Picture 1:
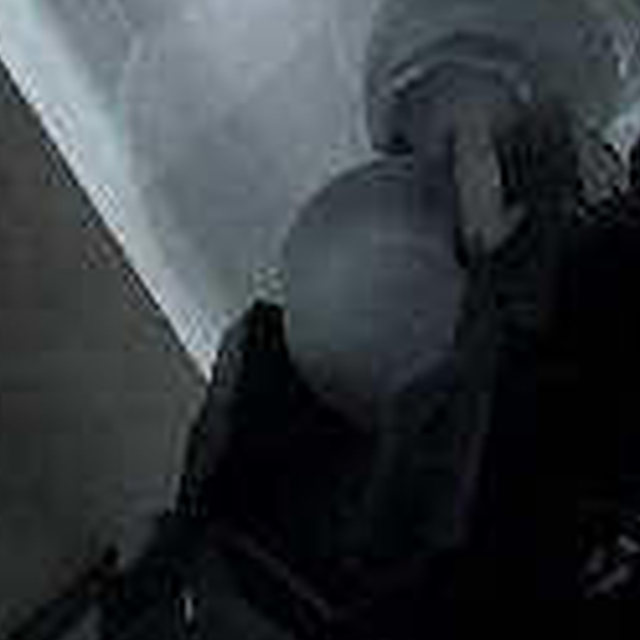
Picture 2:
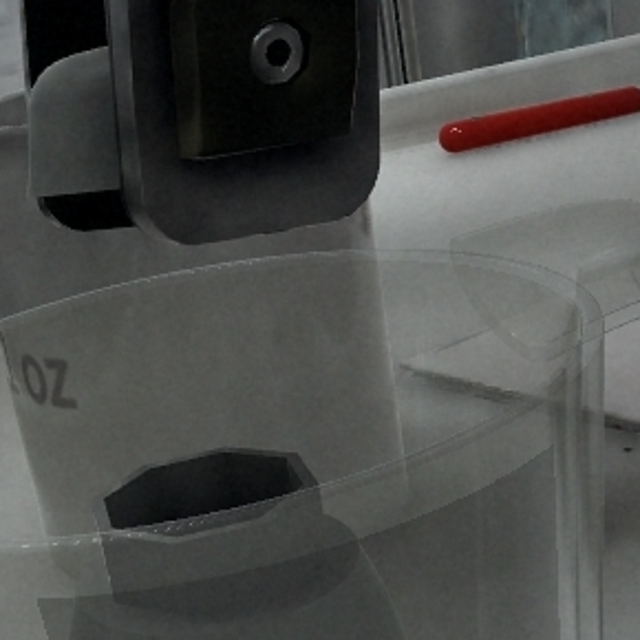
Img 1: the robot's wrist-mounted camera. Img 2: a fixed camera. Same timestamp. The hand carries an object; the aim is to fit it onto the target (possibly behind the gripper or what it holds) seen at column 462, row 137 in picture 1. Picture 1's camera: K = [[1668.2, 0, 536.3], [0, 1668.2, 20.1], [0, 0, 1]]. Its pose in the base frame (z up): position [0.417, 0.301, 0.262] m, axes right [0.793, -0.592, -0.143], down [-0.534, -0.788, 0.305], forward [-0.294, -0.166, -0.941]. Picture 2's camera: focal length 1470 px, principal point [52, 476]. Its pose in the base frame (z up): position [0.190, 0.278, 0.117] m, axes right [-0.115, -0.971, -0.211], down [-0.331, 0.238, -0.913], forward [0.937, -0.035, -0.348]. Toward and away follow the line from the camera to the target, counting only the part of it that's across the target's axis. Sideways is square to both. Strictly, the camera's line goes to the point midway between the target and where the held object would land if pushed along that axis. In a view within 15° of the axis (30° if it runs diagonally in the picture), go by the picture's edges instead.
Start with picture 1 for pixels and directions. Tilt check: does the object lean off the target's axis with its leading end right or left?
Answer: Left
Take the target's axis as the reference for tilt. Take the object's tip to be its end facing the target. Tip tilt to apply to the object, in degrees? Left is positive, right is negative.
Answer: -11°
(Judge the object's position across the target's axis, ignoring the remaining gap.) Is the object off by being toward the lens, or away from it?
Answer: Away from the lens, 3.8 mm.
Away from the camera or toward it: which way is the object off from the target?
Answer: away
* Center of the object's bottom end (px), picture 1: [413, 278]
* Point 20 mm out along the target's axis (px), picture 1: [432, 197]
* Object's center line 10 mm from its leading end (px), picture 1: [412, 320]
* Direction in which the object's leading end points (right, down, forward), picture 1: [-0.06, -0.31, 0.95]
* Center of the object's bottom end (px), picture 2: [184, 181]
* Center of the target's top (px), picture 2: [201, 491]
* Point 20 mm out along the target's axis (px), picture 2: [167, 313]
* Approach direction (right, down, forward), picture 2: [0.21, 0.91, 0.35]
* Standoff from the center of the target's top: 3.32 cm
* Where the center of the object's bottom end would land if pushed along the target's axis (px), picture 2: [240, 490]
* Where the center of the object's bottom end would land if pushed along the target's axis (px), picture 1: [466, 167]
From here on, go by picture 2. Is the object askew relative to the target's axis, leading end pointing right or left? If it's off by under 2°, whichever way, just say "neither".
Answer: Left
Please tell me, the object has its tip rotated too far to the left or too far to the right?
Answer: Too far to the left.
